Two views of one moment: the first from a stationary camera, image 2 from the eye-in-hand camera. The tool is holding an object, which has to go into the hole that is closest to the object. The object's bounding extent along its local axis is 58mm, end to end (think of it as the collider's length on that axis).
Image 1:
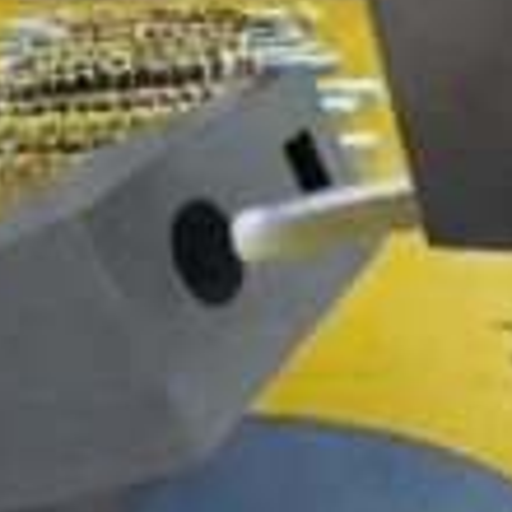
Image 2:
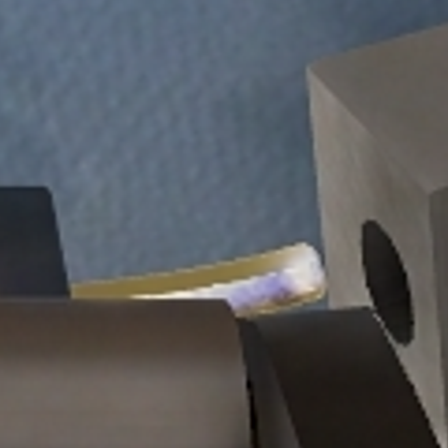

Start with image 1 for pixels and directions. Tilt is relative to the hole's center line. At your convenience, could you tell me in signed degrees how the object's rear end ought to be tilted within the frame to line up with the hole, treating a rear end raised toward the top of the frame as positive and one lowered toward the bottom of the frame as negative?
+6°
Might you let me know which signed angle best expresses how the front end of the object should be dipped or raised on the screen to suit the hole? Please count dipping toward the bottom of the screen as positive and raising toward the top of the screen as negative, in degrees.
+6°
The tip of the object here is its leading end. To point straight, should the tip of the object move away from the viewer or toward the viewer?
toward
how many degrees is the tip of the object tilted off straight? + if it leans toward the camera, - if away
-5°
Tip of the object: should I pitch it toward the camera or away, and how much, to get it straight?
Toward, 5°
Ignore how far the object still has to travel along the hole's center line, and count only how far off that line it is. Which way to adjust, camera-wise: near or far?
Far.
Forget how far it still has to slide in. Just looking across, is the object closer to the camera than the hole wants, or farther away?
closer
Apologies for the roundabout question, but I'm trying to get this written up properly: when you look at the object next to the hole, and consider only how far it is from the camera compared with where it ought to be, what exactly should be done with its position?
Move it farther from the camera
